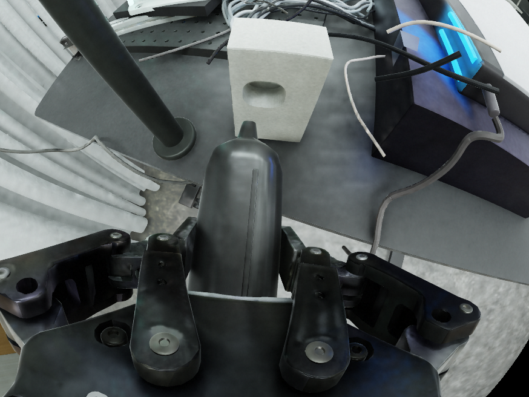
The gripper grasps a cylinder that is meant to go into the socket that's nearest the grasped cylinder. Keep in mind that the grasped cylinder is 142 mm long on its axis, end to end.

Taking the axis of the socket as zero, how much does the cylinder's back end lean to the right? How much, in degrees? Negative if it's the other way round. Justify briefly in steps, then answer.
Leading end at [249, 124]
50 mm back along its center line: [242, 195]
If it were straight, that would be at [240, 196]
The difference has a component of 1.3 px to the right
At about 1.7 px/mm, that's 1.3 / 1.7 = 0.8 mm
Its back end leans asin(0.8 / 50) = 1° that way, so its leading end points to the left
Final answer: +1

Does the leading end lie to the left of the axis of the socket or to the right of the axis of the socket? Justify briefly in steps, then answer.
Leading end at [249, 124], socket at [263, 95]
Gap along the axis ≈ 29.0 mm
Pushed straight in, it lands at [252, 92]
Its miss has a component of 11.4 px to the left
Scale that way ≈ 1.34 px/mm
Offset = 11.4 / 1.34 = 8.5 mm
Final answer: Left

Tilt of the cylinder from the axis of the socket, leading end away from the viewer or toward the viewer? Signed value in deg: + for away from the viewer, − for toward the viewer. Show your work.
If it were straight, the cylinder would be seen about 58° from end-on
It's seen about 55° from end-on
Its back end leans 58 - 55 = 3° toward the viewer, so its leading end points away from the viewer
Final answer: +3

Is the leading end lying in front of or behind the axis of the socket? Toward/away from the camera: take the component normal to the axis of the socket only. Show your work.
Leading end at [249, 124], socket at [263, 95]
Gap along the axis ≈ 29.0 mm
Pushed straight in, it lands at [252, 92]
Its miss has a component of 2.1 px toward the viewer
Scale that way ≈ 0.85 px/mm
Offset = 2.1 / 0.85 = 2.5 mm
Final answer: In front

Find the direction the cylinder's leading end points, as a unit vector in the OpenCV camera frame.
[0.09, -0.91, 0.39]

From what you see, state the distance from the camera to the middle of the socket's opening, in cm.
17.6 cm
